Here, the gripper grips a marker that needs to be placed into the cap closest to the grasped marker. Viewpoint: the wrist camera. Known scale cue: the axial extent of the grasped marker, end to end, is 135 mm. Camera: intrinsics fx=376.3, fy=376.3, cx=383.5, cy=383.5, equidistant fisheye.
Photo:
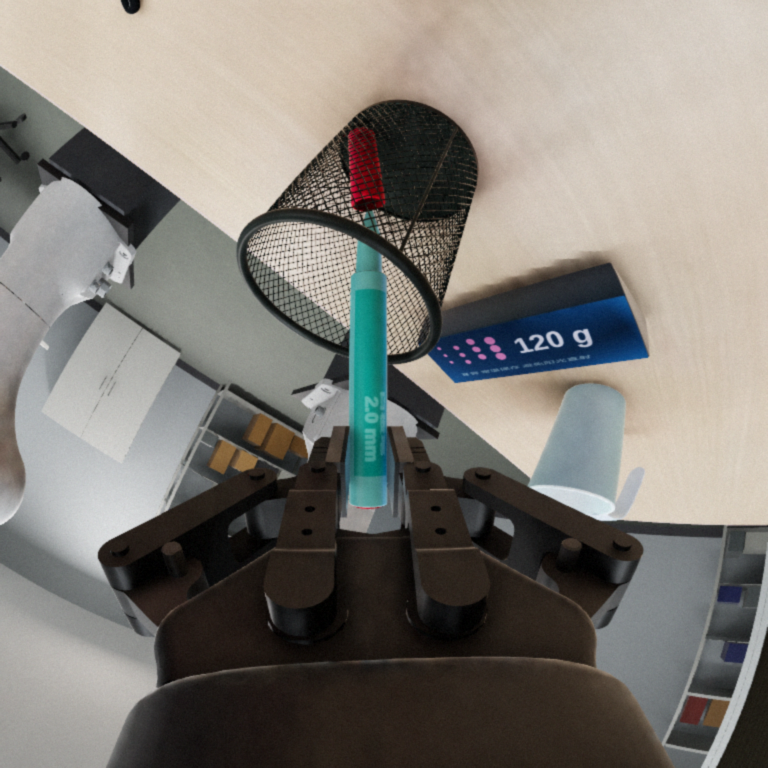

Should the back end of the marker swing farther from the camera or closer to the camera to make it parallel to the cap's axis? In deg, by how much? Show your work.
If it were straight, the marker would be seen about 64° from end-on
It's seen about 58° from end-on
Its back end leans 64 - 58 = 6° closer to the camera, so its leading end points farther from the camera
Answer: 6 degrees farther
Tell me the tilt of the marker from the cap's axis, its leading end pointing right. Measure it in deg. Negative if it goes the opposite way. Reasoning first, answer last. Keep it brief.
Leading end at x=369, y=210
50 mm back along its center line: x=368, y=308
If it were straight, that would be at x=379, y=310
The difference has a component of 10.9 px left
At about 2.25 px/mm, that's 10.9 / 2.25 = 4.8 mm
Its back end leans asin(4.8 / 50) = 6° that way, so its leading end points right
Answer: 6
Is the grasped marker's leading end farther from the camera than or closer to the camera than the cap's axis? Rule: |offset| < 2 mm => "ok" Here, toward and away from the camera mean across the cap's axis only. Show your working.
Leading end at x=369, y=210, cap at x=368, y=204
Gap along the axis ≈ 3.3 mm
Pushed straight in, it lands at x=369, y=204
Its miss has a component of 0.4 px farther from the camera
Scale that way ≈ 0.89 px/mm
Offset = 0.4 / 0.89 = 0.4 mm
Answer: ok
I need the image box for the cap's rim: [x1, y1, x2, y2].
[354, 198, 382, 210]
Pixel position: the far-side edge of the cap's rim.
x=369, y=210
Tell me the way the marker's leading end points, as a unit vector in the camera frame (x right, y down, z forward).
[0.00, -0.99, 0.10]
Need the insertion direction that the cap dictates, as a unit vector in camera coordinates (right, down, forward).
[-0.10, -0.99, -0.02]
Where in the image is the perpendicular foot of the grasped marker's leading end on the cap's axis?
x=369, y=210
